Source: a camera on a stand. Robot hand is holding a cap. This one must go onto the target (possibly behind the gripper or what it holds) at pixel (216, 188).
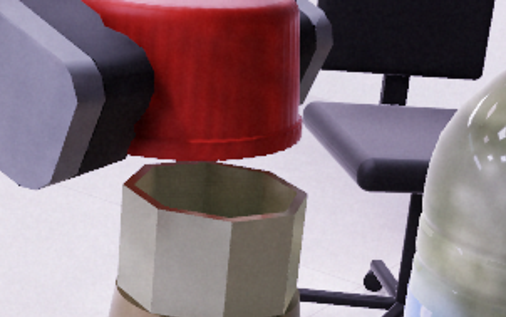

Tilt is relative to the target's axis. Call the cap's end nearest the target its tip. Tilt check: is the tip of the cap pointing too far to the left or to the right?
right
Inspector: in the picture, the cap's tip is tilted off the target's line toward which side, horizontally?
Right
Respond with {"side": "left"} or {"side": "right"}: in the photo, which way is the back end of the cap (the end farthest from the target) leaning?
{"side": "left"}
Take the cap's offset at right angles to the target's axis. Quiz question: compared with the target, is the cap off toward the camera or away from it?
Away from it
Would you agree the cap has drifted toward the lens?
No
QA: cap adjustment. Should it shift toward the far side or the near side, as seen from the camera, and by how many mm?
Near side, 5.3 mm
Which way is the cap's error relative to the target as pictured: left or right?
Left
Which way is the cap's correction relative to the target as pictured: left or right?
Right
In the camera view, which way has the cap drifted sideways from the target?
To the left
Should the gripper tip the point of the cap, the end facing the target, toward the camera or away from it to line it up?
Away from it
